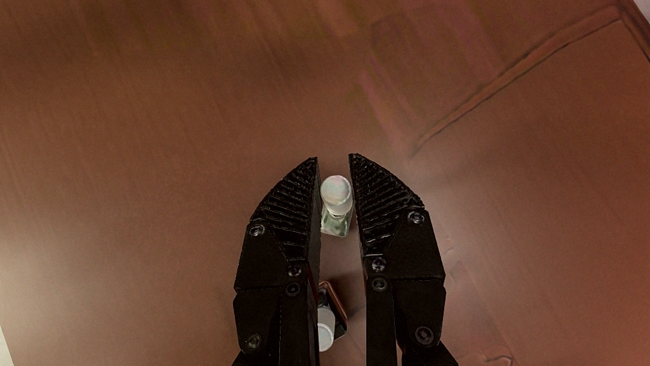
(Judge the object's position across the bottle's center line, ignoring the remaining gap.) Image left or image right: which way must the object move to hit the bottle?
Image left
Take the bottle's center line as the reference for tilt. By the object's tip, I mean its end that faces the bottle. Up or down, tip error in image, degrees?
Down 9.7°
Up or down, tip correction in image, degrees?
Up 9.7°
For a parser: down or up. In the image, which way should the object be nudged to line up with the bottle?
down
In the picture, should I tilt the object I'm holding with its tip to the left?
Yes
